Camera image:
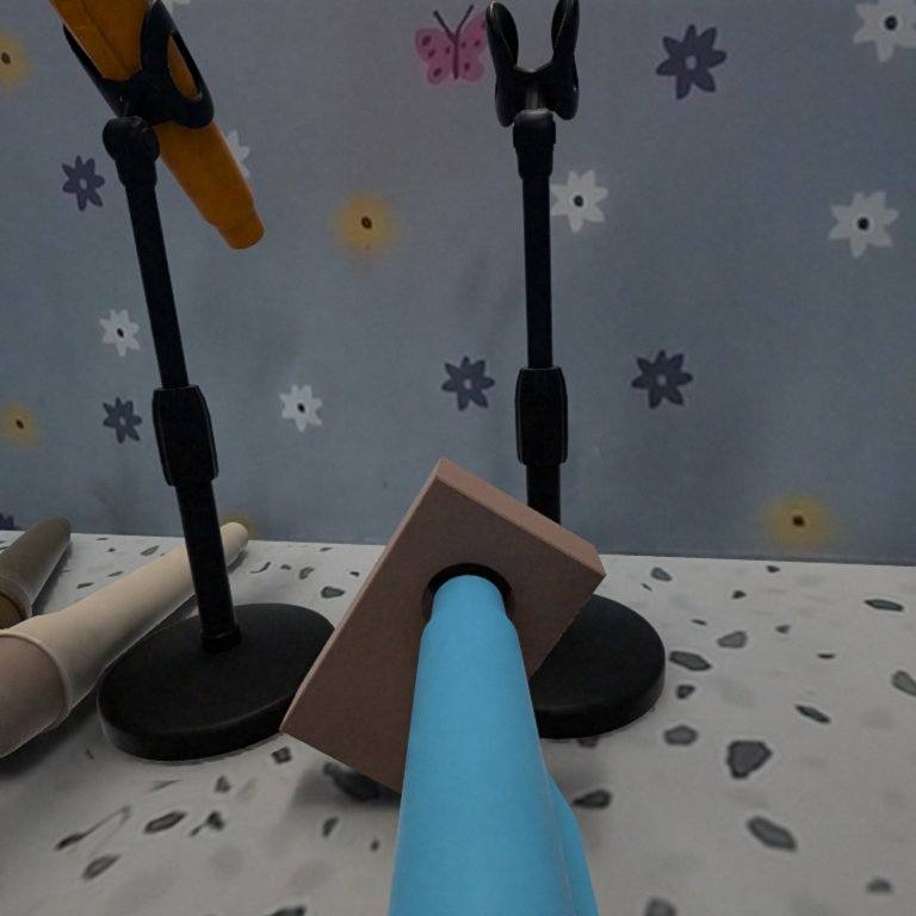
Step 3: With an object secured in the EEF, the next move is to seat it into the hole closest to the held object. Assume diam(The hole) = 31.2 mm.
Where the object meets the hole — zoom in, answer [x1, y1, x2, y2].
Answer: [300, 480, 670, 850]
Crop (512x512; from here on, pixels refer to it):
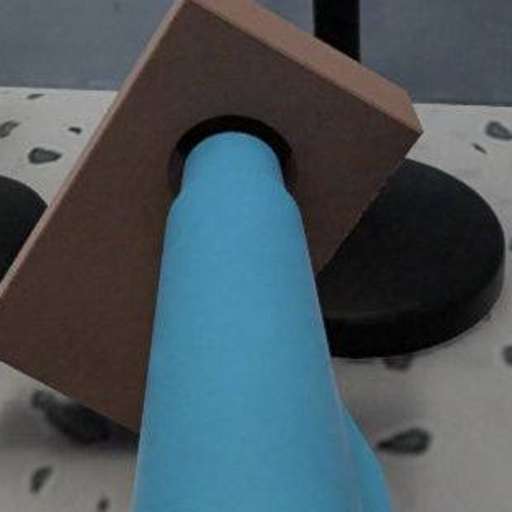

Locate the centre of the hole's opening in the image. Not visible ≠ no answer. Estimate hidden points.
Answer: [232, 174]

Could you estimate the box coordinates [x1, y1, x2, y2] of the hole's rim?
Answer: [167, 115, 297, 232]

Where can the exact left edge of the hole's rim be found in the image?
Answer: [167, 170]

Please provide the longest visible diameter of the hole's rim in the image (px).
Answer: 131

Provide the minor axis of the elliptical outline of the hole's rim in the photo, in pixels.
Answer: 117

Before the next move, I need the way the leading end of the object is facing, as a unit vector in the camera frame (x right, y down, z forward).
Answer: [-0.01, -0.34, 0.94]

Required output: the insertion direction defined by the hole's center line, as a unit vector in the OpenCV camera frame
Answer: [0.05, -0.26, 0.96]

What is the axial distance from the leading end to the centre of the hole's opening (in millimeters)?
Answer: 1

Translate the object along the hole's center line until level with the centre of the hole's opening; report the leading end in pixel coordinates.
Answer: [231, 168]

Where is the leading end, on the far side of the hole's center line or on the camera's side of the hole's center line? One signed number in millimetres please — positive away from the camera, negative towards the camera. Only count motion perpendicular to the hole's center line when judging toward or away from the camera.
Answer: -2

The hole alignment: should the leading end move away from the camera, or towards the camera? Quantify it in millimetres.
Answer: 2 mm away

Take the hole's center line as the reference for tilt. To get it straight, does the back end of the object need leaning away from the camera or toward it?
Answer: Toward the camera

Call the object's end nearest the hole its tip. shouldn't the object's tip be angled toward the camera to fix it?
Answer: no

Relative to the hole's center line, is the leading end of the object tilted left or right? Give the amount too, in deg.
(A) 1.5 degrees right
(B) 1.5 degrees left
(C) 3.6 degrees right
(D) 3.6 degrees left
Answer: D

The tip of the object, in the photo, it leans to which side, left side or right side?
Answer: left

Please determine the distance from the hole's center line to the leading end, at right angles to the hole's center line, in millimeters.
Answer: 2

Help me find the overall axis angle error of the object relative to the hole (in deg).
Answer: 6.0
